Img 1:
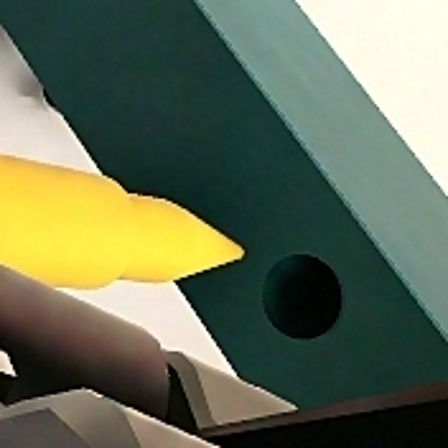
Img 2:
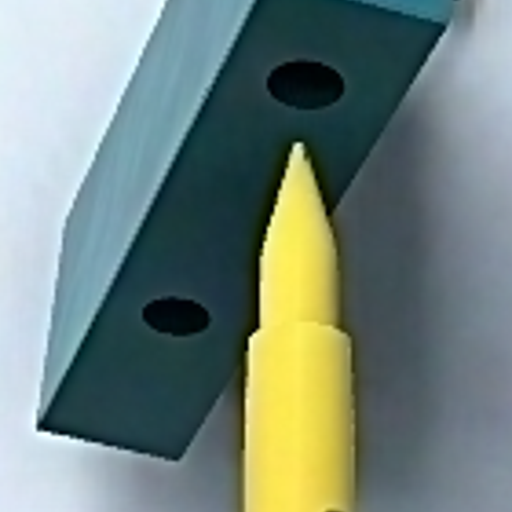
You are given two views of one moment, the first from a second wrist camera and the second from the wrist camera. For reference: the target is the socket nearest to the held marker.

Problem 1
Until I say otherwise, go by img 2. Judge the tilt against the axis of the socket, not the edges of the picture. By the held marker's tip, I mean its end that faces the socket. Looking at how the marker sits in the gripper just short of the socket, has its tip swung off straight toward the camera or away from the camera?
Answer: Its tip has swung 10° toward the camera.
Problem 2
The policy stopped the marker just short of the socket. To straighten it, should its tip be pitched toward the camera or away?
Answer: Its tip should be pitched away from the camera.
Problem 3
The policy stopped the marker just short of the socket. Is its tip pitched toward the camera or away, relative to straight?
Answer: Its tip is pitched toward the camera.
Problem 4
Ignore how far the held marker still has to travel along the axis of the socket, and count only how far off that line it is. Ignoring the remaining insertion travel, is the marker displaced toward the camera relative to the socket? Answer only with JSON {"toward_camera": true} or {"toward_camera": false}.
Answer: {"toward_camera": false}
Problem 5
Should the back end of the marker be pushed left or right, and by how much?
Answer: Left, 4°
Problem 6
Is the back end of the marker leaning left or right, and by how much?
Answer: Right, 4°
